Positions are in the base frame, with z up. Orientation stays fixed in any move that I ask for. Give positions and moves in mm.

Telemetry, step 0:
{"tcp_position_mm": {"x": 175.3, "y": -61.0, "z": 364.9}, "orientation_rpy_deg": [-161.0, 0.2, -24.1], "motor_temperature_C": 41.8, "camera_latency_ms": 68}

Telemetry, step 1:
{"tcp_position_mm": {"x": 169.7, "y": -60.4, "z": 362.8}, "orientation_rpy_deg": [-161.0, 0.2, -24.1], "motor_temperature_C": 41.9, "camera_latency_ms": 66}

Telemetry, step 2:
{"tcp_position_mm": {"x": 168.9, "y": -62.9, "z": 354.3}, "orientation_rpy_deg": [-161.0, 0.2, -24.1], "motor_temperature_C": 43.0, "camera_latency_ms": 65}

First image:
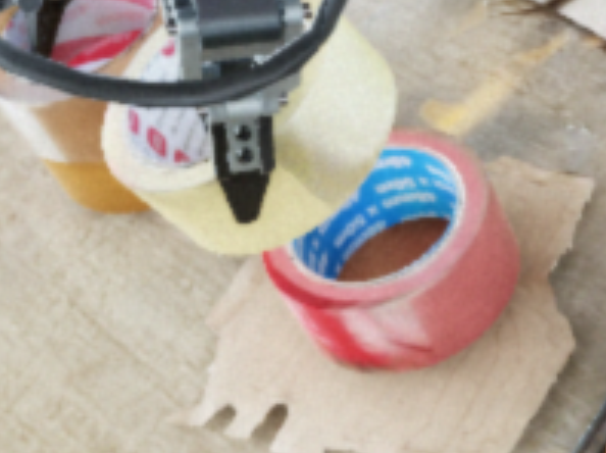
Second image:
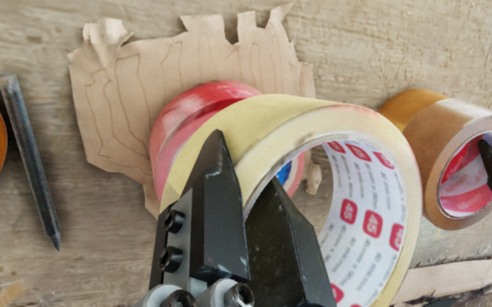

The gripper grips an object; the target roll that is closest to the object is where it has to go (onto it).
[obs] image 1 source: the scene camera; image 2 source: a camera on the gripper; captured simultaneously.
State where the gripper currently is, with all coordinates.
{"x": 168.9, "y": -62.9, "z": 354.3}
